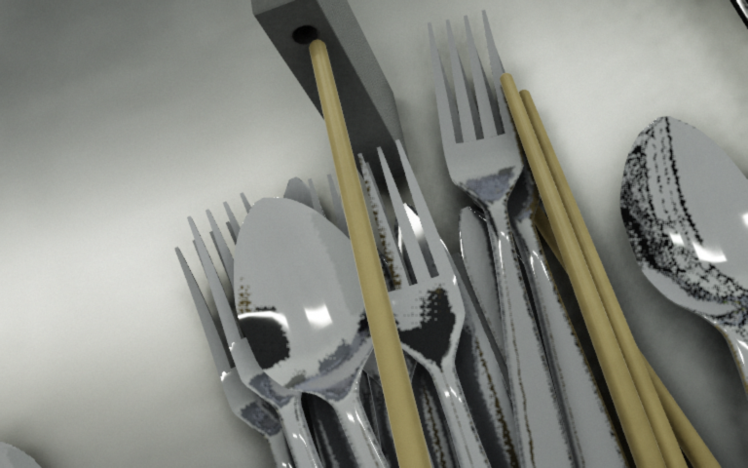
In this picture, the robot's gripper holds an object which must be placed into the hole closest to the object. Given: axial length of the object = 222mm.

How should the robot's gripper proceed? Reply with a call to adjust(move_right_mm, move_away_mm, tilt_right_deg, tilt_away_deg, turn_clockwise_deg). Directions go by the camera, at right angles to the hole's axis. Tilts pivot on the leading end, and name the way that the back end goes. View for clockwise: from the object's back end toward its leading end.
adjust(-2.2, -1.6, -2, -8, 0)
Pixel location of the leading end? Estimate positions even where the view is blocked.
(316, 42)
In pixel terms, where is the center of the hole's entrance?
(305, 34)
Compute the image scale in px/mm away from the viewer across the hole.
2.9
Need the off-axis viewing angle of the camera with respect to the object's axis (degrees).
56.6°
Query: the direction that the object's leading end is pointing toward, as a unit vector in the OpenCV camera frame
[-0.22, -0.92, 0.33]
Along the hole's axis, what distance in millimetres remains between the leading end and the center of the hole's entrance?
1.5 mm
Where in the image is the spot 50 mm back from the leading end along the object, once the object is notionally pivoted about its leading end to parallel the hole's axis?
(350, 226)
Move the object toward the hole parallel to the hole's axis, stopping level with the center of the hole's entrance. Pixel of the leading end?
(315, 37)
